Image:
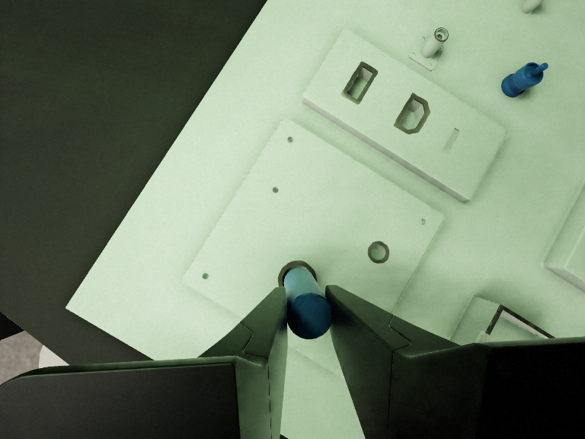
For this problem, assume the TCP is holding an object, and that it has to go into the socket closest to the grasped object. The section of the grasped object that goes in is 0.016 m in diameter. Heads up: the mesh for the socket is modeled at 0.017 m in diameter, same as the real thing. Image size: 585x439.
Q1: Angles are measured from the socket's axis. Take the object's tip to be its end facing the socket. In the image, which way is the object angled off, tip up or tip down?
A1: Tip up
